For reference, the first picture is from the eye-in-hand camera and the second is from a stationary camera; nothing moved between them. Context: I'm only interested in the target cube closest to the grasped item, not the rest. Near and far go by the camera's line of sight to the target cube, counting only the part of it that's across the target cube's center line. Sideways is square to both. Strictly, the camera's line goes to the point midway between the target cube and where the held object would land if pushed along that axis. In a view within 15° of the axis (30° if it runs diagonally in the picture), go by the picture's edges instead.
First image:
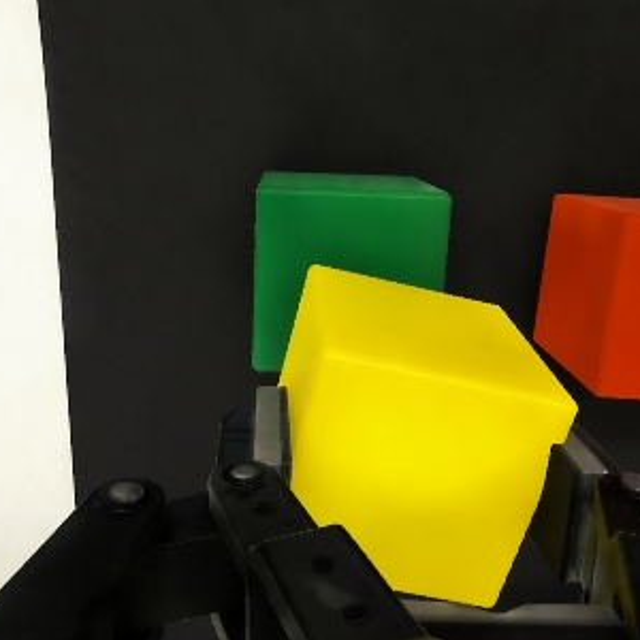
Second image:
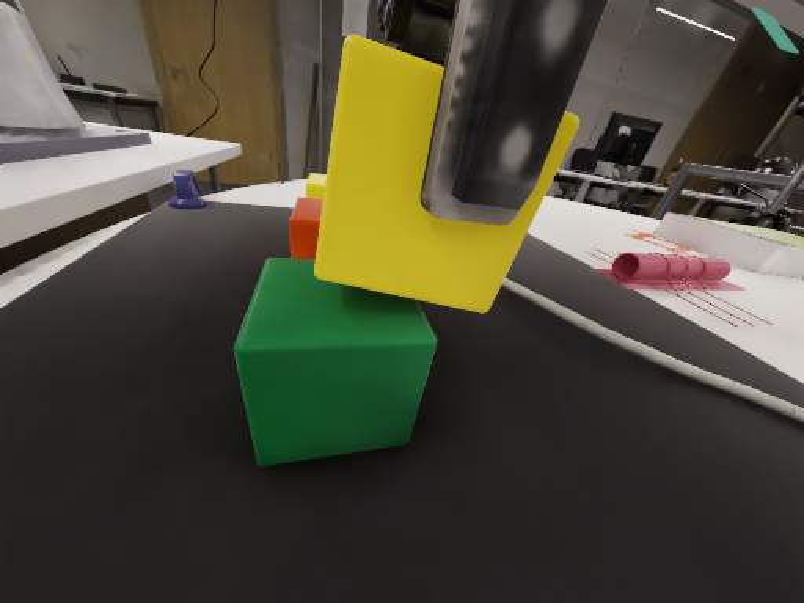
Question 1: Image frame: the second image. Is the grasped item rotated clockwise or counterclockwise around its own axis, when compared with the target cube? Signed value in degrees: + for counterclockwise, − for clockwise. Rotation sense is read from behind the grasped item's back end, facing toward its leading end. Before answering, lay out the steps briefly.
Across its leading end, its midline runs from (328, 248) to (466, 280)
Matched to the target cube, that would run from (327, 253) to (462, 274)
So it's rolled about 11° clockwise
=> -11

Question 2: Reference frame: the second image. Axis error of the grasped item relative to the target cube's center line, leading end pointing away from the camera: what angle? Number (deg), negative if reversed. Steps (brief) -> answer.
Leading end at (400, 264)
20 mm back along its center line: (417, 207)
If it were straight, that would be at (410, 206)
The difference has a component of 0.6 px away from the camera
At about 0.81 px/mm, that's 0.6 / 0.81 = 0.7 mm
Its back end leans asin(0.7 / 20) = 2° that way, so its leading end points towards the camera
=> -2

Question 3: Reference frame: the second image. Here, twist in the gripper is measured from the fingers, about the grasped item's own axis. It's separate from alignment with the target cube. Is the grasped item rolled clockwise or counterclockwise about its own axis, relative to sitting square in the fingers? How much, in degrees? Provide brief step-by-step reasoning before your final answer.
Across its leading end, its midline runs from (328, 248) to (466, 280)
Square in the fingers, that would run from (327, 253) to (462, 274)
So it's rolled about 11° clockwise
=> clockwise, 11 degrees

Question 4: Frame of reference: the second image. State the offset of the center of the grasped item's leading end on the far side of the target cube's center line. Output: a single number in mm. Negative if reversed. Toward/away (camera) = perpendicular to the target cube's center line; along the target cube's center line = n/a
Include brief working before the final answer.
The second image: leading end at (400, 264), target cube at (340, 291)
The first image: leading end at (379, 371), target cube at (349, 286)
Let g be the gap along the axis, d the offset away from the second image's camera, and s the offset to the right in the second image
s ≈ 18.7 mm
In the second image it looks 10.3 mm out along the axis: 0.86 g + 0.5 d - 0.06 s = 10.3
In the first image it looks -0.9 mm across the axis (right is positive): 0.81 d - 0.58 s = -0.9
Solving: g = 6.1 mm, d = 12.3 mm
=> 12.3

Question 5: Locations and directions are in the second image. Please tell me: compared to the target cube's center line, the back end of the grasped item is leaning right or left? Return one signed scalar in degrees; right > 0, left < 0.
6

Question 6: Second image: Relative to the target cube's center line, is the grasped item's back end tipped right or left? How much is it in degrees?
right, 6 degrees
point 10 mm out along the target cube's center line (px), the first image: (353, 295)
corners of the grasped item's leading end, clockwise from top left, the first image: (310, 261), (502, 304), (441, 469), (264, 434)
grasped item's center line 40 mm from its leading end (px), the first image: (407, 461)
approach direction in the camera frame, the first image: [0.00, -0.23, 0.97]
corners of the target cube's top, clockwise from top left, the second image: (265, 255), (398, 261), (440, 339), (230, 347)
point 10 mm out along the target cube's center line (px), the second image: (341, 262)
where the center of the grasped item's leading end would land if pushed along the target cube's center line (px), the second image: (398, 280)
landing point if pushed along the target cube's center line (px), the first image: (376, 363)

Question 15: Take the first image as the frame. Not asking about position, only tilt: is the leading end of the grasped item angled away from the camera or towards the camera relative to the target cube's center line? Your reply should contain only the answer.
towards

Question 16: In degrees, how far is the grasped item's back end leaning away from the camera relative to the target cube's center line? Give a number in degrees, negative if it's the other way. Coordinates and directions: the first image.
6
